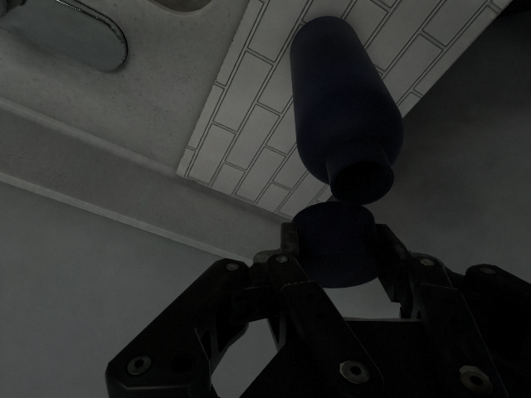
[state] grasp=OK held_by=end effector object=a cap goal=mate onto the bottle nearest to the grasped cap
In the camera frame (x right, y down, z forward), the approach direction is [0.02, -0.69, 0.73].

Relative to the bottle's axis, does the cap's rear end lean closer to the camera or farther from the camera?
Farther
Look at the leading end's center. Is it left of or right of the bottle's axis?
Left
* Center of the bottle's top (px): [361, 183]
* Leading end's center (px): [331, 223]
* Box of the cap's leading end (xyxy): [290, 199, 373, 242]
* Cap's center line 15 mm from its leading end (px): [334, 249]
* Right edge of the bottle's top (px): [394, 176]
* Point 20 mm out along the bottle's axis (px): [368, 207]
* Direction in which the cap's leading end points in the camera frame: [0.03, -0.81, 0.58]
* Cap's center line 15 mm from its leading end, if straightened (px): [335, 246]
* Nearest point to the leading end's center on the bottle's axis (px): [373, 223]
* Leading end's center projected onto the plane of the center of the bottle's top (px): [325, 183]
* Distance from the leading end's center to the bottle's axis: 21 mm
